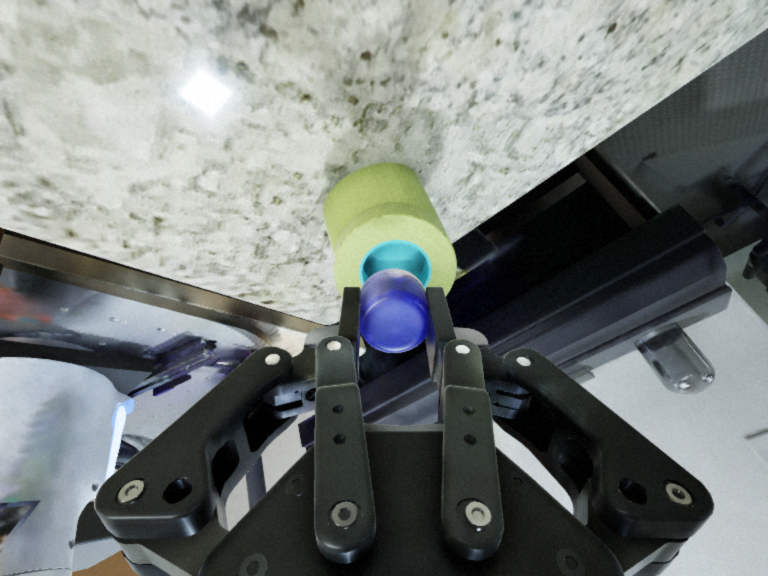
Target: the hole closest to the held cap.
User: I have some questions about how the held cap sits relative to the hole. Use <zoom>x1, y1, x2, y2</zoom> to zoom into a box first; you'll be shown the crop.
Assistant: <zoom>270, 190, 440, 360</zoom>
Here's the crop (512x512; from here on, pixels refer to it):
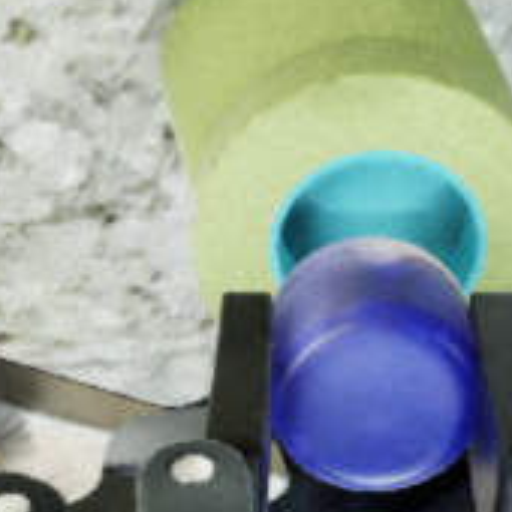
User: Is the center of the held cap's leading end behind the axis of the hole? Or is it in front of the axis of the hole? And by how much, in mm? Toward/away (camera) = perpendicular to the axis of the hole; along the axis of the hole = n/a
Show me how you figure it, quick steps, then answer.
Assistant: Leading end at [368, 328], hole at [378, 249]
Gap along the axis ≈ 29.0 mm
Pushed straight in, it lands at [358, 235]
Its miss has a component of 17.1 px toward the viewer
Scale that way ≈ 4.97 px/mm
Offset = 17.1 / 4.97 = 3.4 mm
So: In front, 3.4 mm
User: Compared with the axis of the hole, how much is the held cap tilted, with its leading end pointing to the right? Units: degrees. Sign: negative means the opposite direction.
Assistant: 0
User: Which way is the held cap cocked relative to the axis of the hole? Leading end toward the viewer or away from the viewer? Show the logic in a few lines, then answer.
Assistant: Leading end at [368, 328]
20 mm back along its center line: [375, 396]
If it were straight, that would be at [378, 409]
The difference has a component of 12.4 px toward the viewer
At about 5.77 px/mm, that's 12.4 / 5.77 = 2.1 mm
Its tail end leans asin(2.1 / 20) = 6° that way, so its leading end points away from the viewer
So: Away
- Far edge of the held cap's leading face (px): [380, 413]
